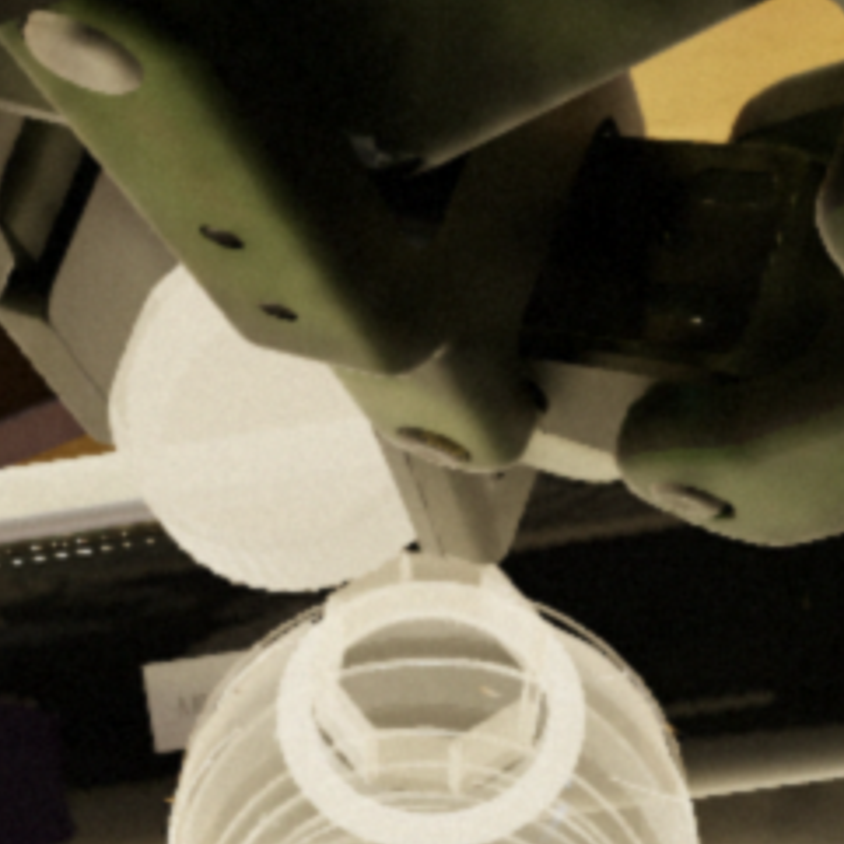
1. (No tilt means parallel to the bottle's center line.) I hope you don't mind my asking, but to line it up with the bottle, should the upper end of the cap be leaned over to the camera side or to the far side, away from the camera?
Far side
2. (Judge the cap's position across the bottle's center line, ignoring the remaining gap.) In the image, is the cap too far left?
Yes
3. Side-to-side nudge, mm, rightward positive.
11.5 mm
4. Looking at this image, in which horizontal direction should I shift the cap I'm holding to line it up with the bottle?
To the right.
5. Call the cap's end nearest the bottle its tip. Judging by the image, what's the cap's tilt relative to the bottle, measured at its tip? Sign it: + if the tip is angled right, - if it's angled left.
8°
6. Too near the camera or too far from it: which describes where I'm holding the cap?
Too far from it.
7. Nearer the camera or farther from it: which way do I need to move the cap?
Nearer the camera.
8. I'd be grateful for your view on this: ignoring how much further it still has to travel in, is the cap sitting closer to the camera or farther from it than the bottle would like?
farther
